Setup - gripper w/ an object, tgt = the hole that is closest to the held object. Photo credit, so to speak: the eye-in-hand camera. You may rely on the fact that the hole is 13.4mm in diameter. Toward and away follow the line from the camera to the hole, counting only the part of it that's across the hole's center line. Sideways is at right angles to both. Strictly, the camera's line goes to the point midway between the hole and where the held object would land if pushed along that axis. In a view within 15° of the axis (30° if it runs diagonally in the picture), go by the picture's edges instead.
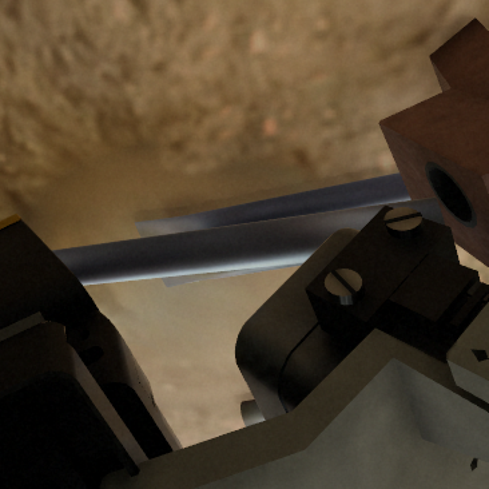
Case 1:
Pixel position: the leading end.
[443, 221]

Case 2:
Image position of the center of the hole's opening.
[449, 194]

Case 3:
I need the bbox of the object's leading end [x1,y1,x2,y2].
[435, 196, 451, 247]

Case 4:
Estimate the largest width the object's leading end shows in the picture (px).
54 px

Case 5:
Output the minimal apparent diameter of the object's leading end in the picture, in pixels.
2 px

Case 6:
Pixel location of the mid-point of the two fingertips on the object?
[20, 261]

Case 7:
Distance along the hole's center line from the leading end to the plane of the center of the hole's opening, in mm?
4.2 mm

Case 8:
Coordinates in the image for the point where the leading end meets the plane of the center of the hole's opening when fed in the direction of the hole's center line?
[461, 214]

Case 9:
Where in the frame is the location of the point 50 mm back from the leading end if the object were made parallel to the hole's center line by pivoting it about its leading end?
[238, 309]

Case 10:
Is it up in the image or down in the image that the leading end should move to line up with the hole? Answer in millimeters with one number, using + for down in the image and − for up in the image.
-4.7

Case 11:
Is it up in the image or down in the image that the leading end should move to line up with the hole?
Up

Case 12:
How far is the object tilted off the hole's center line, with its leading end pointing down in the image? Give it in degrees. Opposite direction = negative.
16.9

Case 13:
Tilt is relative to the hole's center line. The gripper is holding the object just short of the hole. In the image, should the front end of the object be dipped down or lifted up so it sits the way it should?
up

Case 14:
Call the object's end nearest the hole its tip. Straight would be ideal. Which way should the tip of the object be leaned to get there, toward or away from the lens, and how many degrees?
Away from the lens, 15.6°

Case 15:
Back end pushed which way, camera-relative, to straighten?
Toward the camera.
